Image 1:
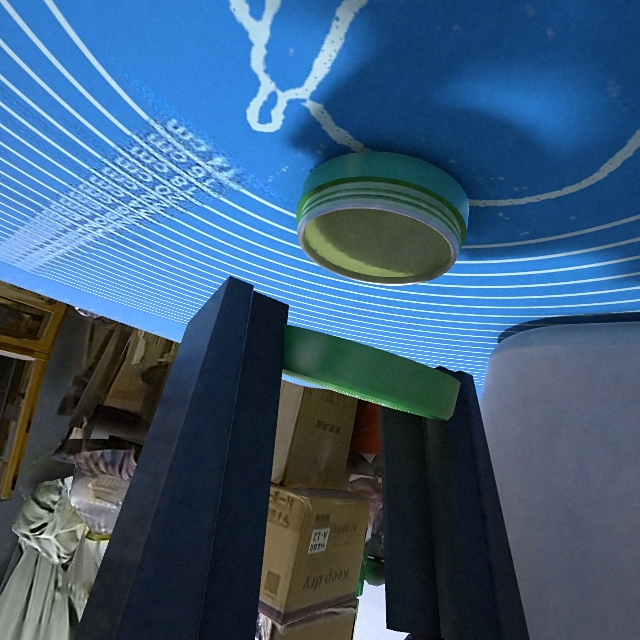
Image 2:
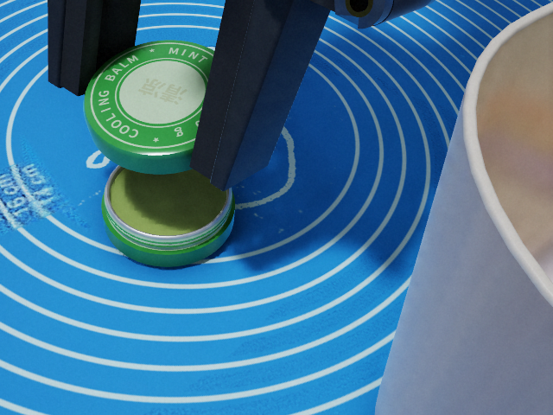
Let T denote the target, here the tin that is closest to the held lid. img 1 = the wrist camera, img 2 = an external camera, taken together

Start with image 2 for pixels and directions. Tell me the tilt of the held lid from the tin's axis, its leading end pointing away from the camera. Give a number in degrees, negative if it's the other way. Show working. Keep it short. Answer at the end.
If it were straight, the held lid would be seen about 49° from end-on
It's seen about 43° from end-on
Its rear end leans 49 - 43 = 6° closer to the camera, so its leading end points farther from the camera
So: 6

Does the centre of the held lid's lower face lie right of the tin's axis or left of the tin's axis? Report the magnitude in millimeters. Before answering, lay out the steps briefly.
Leading end at (166, 112), tin at (168, 189)
Gap along the axis ≈ 28.3 mm
Pushed straight on, it lands at (169, 177)
Its miss has a component of 0.6 px right
Scale that way ≈ 3.08 px/mm
Offset = 0.6 / 3.08 = 0.2 mm
So: 0.2 mm right

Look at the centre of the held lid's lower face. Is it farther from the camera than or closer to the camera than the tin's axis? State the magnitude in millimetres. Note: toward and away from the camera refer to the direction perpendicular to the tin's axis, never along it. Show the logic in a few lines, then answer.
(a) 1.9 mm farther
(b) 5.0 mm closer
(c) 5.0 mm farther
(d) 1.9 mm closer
Image 2: leading end at (166, 112), tin at (168, 189)
Image 1: leading end at (354, 353), tin at (374, 253)
Let g be the gap along the axis, d the offset away from image 2's camera, and s the offset to the right in image 2
s ≈ 0.2 mm
In image 2 it looks 22.9 mm out along the axis: 0.68 g + 0.74 d = 22.9
In image 1 it looks 22.6 mm out along the axis: 0.88 g - 0.46 d - 0.05 s = 22.6
Solving: g = 28.3 mm, d = 5.0 mm
So: c
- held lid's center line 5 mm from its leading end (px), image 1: (347, 375)
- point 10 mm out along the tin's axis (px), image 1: (367, 288)
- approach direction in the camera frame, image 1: [0.20, -0.94, 0.29]
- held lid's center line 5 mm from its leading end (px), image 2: (164, 100)
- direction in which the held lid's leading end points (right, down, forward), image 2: [0.00, 0.55, 0.83]
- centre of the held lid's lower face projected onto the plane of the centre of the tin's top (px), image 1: (374, 243)
